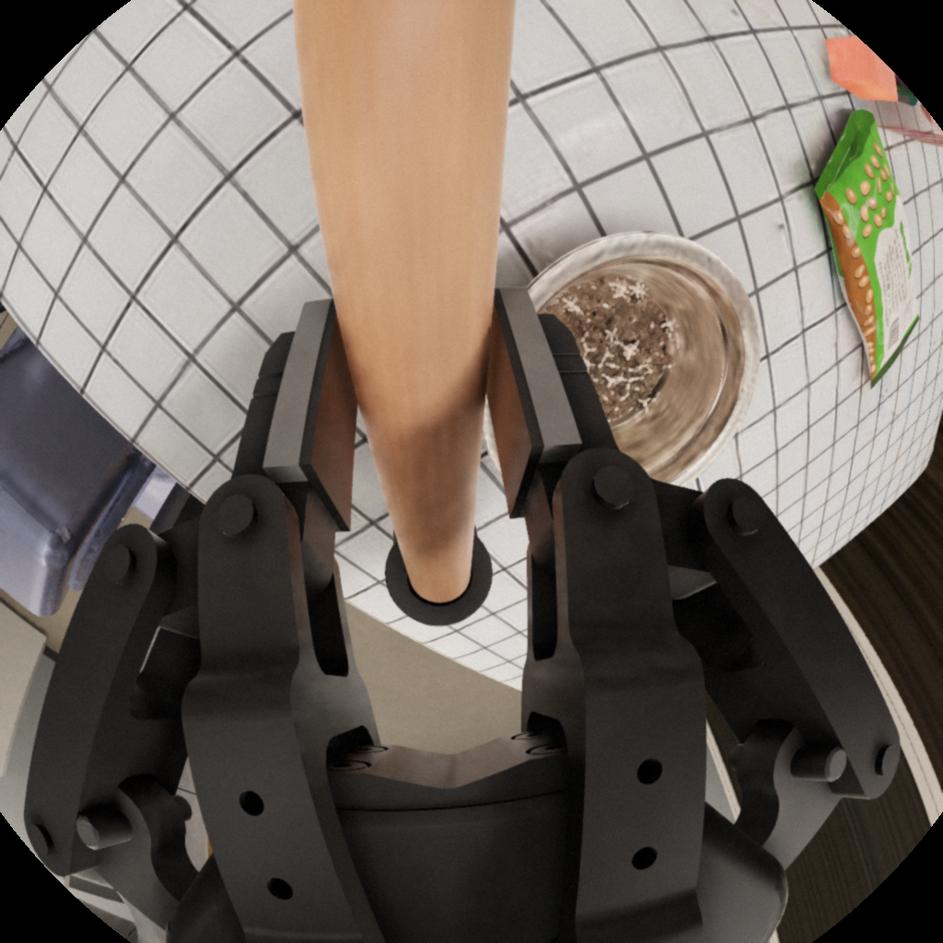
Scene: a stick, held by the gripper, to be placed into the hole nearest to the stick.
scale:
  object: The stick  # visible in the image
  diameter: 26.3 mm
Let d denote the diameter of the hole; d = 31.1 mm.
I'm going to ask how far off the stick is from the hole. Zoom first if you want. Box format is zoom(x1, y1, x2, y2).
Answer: zoom(340, 470, 520, 650)
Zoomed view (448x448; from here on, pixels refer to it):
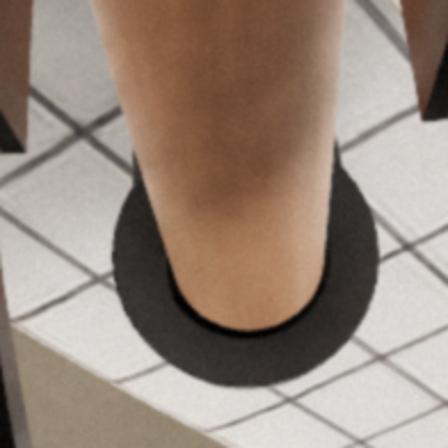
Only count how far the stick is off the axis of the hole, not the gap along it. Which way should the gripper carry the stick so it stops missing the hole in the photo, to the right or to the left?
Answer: It should carry it to the left.
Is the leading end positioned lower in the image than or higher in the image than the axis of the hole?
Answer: lower
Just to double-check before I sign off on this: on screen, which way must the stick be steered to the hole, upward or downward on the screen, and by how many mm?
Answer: Upward, 2.1 mm
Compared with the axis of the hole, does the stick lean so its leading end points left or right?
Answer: right
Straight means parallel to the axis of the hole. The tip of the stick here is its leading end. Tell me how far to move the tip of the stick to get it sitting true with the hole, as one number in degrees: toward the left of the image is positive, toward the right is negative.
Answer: 2°
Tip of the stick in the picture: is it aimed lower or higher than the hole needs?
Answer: lower
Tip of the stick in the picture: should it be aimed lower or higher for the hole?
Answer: higher
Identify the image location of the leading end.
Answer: (248, 262)
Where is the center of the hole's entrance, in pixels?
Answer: (245, 253)
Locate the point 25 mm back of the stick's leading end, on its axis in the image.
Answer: (242, 208)
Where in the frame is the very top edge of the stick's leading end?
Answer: (250, 194)
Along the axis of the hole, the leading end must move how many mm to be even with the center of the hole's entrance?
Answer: Unclear from nearly end-on: about 0 to 13 mm. A side view would help.
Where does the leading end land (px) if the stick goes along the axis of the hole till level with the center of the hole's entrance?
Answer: (248, 265)
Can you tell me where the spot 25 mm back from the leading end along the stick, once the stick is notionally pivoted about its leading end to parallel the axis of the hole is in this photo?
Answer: (248, 238)
